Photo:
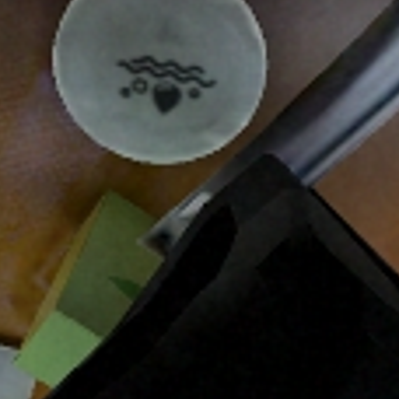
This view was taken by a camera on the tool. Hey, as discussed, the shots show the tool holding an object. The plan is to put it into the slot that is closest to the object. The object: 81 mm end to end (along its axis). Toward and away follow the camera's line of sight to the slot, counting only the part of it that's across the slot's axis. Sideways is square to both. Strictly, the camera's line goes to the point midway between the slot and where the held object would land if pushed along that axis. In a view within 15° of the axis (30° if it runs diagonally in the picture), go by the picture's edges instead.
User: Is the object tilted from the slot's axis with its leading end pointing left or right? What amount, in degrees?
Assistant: Left, 7°
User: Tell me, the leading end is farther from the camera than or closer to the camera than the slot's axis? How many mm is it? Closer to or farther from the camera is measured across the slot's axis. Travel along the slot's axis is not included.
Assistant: Closer, 5.2 mm
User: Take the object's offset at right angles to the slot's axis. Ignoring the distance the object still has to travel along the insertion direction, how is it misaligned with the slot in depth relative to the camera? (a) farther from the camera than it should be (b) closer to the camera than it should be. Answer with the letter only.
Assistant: b
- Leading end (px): x=171, y=267
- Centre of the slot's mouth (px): x=146, y=298
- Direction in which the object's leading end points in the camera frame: [-0.65, 0.68, 0.34]
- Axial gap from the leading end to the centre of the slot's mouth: 12.2 mm
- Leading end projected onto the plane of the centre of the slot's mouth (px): x=135, y=312
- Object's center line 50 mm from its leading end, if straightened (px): x=339, y=58
